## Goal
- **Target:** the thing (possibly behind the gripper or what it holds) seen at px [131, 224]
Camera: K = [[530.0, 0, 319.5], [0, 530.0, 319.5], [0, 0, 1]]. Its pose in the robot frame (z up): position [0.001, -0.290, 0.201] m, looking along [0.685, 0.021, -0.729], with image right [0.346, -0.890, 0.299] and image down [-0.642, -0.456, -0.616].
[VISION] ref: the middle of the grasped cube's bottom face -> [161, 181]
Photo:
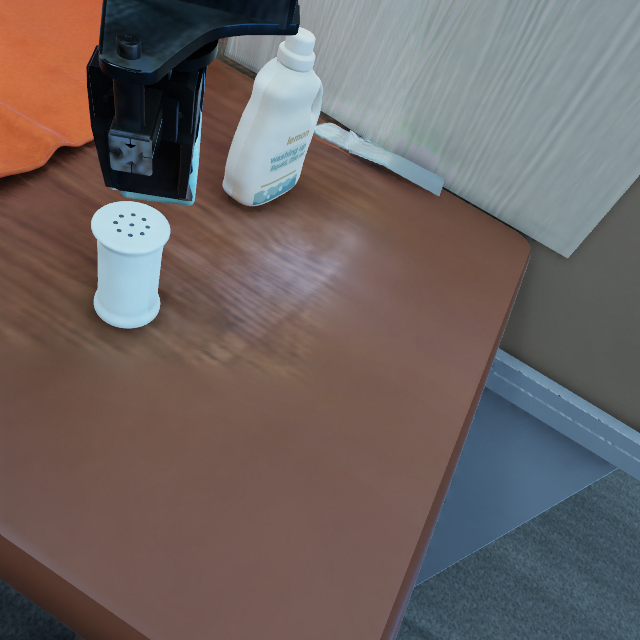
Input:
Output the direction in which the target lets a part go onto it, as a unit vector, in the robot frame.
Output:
[0.00, 0.00, -1.00]
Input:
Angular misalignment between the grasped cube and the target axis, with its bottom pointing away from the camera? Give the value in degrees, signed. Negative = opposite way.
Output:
+2
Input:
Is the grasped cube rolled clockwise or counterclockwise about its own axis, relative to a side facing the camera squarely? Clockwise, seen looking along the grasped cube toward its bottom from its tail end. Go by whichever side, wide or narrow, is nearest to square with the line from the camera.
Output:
clockwise
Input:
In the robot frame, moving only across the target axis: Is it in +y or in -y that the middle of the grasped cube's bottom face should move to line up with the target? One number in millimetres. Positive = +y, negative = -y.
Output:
+9.3
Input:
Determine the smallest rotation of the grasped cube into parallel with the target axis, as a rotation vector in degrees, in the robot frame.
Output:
[3, 4, 0]
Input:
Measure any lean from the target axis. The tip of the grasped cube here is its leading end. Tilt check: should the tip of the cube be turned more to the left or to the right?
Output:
left
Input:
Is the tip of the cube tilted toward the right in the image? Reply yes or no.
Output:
yes
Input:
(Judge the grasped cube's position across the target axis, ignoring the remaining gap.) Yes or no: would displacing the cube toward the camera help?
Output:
No
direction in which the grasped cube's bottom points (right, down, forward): [-0.23, 0.60, 0.77]
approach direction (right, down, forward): [-0.30, 0.62, 0.73]
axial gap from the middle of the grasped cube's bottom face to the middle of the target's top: 24.9 mm
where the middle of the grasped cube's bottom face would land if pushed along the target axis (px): [156, 232]
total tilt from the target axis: 5°
